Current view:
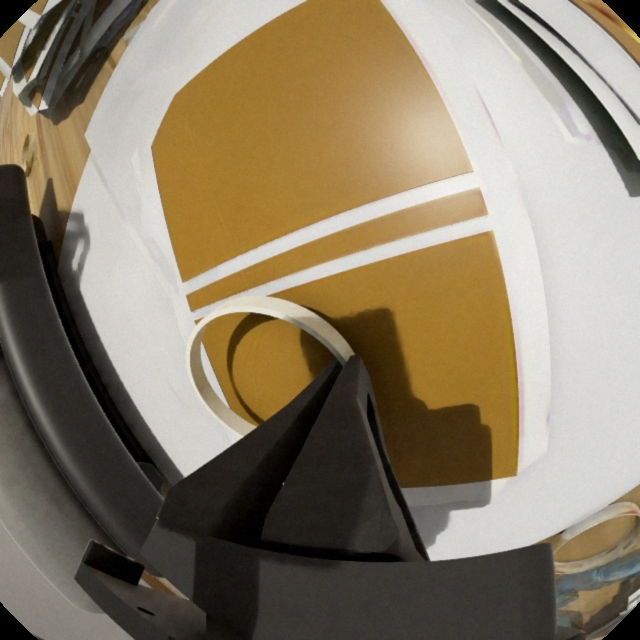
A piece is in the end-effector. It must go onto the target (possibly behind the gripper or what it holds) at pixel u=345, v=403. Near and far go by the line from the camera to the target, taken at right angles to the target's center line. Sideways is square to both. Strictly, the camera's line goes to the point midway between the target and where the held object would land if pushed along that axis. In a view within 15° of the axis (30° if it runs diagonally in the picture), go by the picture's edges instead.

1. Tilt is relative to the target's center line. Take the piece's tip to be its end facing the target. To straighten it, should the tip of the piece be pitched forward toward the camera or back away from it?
The tip should be pitched back away from the camera.
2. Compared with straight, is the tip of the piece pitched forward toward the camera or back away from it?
The tip is pitched forward toward the camera.
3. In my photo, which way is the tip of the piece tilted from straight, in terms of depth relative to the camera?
Toward the camera
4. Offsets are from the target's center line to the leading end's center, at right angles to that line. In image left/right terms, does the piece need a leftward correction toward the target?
No
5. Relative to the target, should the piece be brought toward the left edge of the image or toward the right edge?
It should be brought toward the right edge.
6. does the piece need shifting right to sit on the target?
yes
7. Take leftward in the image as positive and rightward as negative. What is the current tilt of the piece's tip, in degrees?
13°
